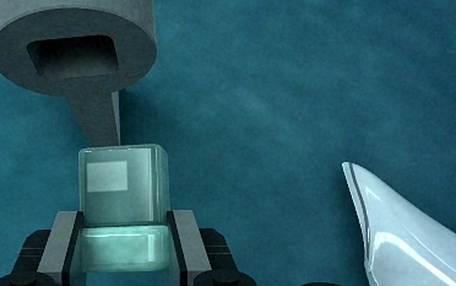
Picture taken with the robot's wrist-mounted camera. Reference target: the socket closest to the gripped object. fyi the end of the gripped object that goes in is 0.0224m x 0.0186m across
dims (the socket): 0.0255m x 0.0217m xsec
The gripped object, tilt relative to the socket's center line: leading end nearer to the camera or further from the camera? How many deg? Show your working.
If it were straight, the gripped object would be seen about 66° from end-on
It's seen about 81° from end-on
Its tail end leans 81 - 66 = 15° further from the camera, so its leading end points nearer to the camera
Final answer: Nearer, 15°
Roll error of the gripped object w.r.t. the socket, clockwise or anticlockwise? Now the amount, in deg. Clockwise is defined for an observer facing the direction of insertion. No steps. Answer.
Anticlockwise, 5°
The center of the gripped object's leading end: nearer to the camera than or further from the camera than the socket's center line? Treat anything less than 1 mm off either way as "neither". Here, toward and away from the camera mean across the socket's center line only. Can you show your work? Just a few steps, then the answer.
Leading end at (124, 150), socket at (74, 58)
Gap along the axis ≈ 32.0 mm
Pushed straight in, it lands at (120, 51)
Its miss has a component of 5.6 px nearer to the camera
Scale that way ≈ 1.84 px/mm
Offset = 5.6 / 1.84 = 3.0 mm
Final answer: Nearer
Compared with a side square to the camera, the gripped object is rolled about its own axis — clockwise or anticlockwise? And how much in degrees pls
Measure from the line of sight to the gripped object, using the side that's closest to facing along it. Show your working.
Across its leading end, its midline runs from (84, 153) to (164, 148)
Square to the camera, that would run from (83, 151) to (165, 149)
So it's rolled about 11° anticlockwise
Final answer: Anticlockwise, 11°
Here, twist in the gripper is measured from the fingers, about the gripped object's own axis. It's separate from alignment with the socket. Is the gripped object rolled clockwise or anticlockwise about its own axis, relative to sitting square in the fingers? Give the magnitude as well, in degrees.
Anticlockwise, 11°
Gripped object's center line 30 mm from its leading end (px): (127, 262)
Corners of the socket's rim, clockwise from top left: (22, 41), (111, 33), (120, 72), (41, 80)
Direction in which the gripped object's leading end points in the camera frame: [-0.04, -0.98, 0.19]
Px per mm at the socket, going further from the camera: 1.8
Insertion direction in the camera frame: [-0.05, -0.90, 0.42]
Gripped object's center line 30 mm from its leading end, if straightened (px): (129, 259)
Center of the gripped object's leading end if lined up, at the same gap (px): (74, 156)
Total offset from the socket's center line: 14.0 mm
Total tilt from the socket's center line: 14°
